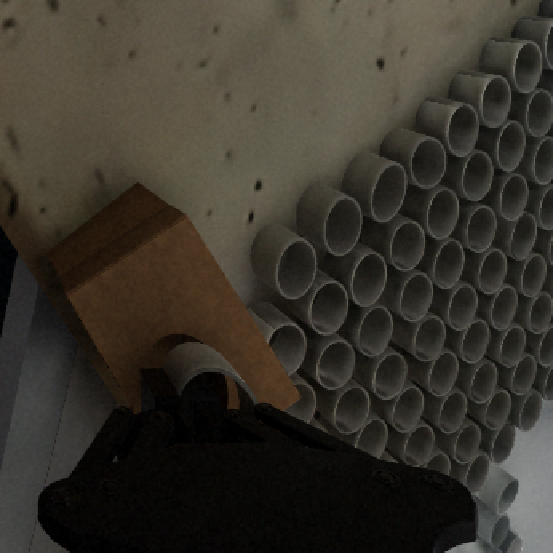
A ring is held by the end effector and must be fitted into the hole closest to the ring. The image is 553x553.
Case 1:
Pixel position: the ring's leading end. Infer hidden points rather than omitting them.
(200,393)
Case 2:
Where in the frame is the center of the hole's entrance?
(186,384)
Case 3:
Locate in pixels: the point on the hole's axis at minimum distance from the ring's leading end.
(193,397)
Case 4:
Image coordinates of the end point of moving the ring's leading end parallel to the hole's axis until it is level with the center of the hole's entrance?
(192,381)
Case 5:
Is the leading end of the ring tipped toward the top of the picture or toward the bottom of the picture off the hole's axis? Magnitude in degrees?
2° up
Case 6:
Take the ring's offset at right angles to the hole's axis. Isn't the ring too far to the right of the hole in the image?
Yes
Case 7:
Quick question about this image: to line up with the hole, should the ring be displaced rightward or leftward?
It should be displaced leftward.
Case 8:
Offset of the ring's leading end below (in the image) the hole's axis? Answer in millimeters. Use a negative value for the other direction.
-1.3
